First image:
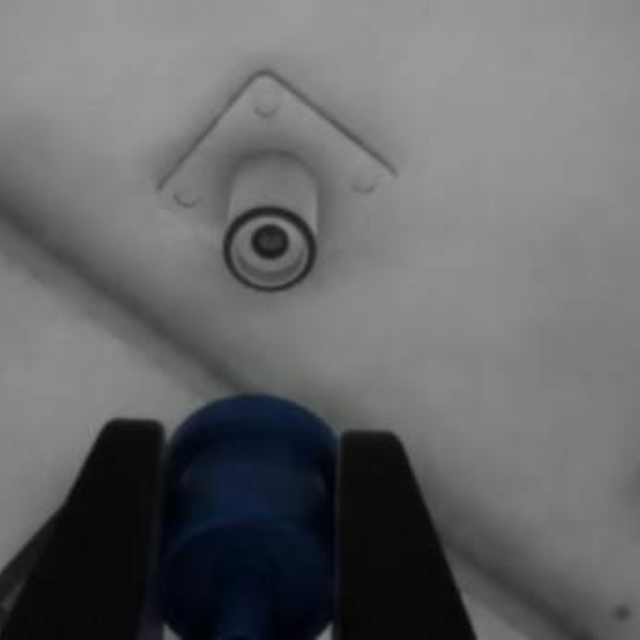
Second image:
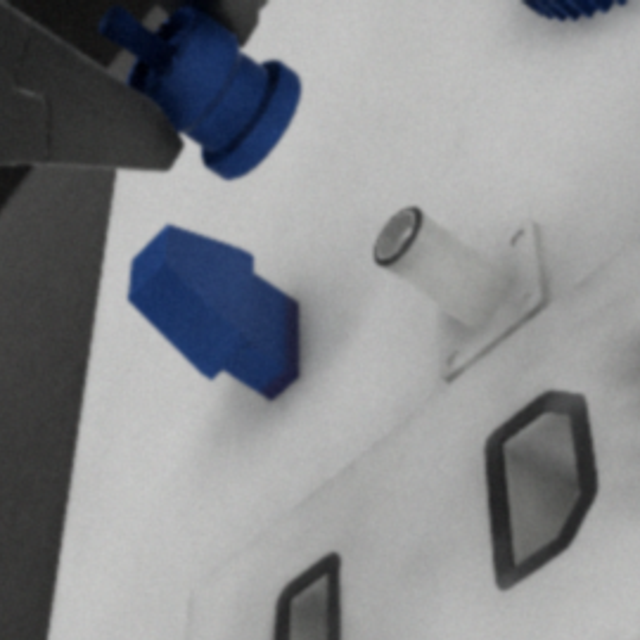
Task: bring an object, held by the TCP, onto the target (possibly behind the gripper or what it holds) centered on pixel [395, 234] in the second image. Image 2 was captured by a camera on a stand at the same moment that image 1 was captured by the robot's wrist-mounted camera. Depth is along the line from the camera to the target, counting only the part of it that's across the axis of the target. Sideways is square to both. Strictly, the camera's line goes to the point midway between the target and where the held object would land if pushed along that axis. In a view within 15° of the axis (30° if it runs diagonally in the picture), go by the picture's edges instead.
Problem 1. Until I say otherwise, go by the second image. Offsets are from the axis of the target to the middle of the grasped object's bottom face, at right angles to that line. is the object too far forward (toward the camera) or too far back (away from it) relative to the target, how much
too far forward, 8 mm
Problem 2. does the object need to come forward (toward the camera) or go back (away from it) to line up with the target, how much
back, 8 mm
